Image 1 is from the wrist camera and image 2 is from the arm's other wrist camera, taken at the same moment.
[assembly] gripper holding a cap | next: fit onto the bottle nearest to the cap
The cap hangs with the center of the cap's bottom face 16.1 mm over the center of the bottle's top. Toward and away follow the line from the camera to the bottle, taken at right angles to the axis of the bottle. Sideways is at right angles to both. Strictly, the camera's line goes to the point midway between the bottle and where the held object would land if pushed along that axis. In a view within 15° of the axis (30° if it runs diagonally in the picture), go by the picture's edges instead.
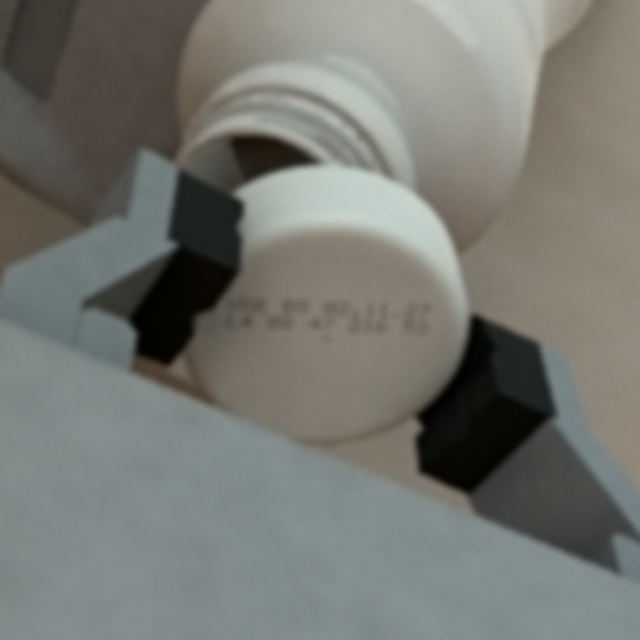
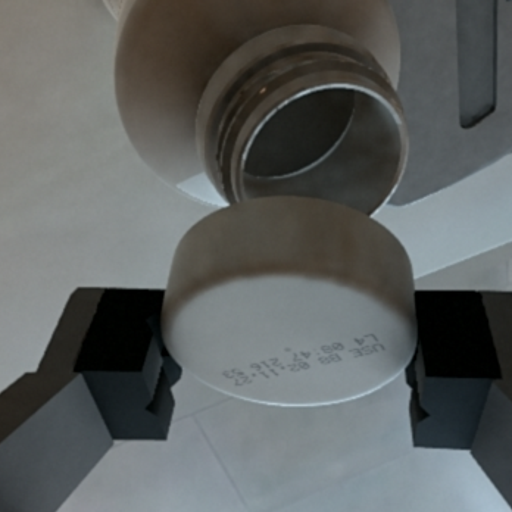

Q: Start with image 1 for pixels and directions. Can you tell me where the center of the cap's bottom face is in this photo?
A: (319, 284)

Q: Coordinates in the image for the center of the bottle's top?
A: (262, 223)

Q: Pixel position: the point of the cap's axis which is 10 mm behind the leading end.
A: (324, 328)

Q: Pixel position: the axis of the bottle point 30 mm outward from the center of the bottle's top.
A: (179, 325)

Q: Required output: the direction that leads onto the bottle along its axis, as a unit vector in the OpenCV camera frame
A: [0.33, -0.44, 0.83]

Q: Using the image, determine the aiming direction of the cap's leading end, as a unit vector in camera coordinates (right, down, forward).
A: [-0.06, -0.52, 0.86]

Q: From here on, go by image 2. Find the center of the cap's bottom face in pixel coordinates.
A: (291, 280)

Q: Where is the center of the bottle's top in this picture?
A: (325, 168)

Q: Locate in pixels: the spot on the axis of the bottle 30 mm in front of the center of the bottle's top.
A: (400, 272)

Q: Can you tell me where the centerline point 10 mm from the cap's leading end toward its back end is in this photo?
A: (288, 332)

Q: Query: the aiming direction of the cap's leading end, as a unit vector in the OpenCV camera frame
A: [0.06, -0.73, 0.68]

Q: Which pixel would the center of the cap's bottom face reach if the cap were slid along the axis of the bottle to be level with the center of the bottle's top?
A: (264, 225)

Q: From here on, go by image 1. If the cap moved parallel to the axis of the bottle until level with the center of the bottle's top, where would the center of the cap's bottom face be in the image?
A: (354, 231)

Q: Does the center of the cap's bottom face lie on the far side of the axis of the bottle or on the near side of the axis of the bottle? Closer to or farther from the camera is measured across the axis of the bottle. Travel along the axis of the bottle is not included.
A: near side

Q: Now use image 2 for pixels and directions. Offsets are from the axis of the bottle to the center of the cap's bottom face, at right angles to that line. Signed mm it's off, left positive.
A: 15 mm

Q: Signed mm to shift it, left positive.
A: -15 mm

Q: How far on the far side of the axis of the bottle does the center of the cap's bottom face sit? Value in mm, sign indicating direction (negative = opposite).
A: 4

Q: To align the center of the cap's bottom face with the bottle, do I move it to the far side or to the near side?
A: near side
